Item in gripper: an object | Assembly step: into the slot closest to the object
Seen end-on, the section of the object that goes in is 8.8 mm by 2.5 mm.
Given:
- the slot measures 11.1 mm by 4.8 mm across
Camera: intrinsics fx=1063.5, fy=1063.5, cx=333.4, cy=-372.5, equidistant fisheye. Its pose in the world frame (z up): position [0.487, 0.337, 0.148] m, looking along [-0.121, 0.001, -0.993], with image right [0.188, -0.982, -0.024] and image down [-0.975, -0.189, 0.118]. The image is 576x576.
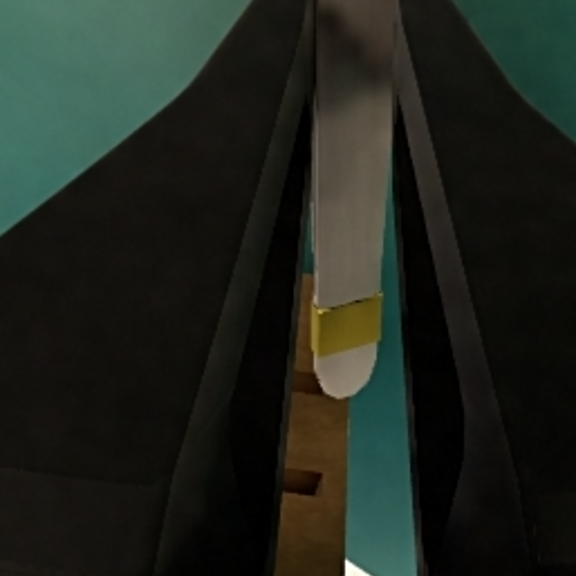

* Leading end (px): [344, 391]
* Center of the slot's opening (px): [283, 479]
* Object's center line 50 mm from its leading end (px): [347, 102]
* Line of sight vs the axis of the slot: 38°
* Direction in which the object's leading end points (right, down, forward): [0.00, 0.99, 0.14]
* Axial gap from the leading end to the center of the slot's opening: 16.8 mm
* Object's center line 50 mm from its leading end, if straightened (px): [437, 104]
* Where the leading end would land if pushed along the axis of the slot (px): [320, 461]
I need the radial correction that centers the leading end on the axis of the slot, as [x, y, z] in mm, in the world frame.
[0.1, 5.1, 4.6]
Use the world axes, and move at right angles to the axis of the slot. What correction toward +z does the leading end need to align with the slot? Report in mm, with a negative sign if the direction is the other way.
4.6
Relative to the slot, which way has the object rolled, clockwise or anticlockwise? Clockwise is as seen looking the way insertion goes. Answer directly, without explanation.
Anticlockwise
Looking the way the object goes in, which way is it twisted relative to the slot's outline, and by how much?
Counterclockwise, 25°
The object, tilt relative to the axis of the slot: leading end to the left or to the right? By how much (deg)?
Right, 11°
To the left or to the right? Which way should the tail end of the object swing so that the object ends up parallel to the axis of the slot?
Right
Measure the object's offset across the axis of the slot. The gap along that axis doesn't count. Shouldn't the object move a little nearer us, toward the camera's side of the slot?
Yes
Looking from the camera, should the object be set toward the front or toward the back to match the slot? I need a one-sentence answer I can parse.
It should be set toward the front.
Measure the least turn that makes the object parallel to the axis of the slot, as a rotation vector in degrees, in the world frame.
[0, 1, -12]
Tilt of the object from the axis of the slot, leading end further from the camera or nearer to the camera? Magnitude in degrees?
Further, 4°
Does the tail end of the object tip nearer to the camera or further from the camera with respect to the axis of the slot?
Nearer
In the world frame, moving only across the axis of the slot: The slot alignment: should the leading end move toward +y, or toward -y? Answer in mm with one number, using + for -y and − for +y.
-5.1
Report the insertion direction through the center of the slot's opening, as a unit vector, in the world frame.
[-1.00, 0.02, 0.00]
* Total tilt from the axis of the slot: 12°
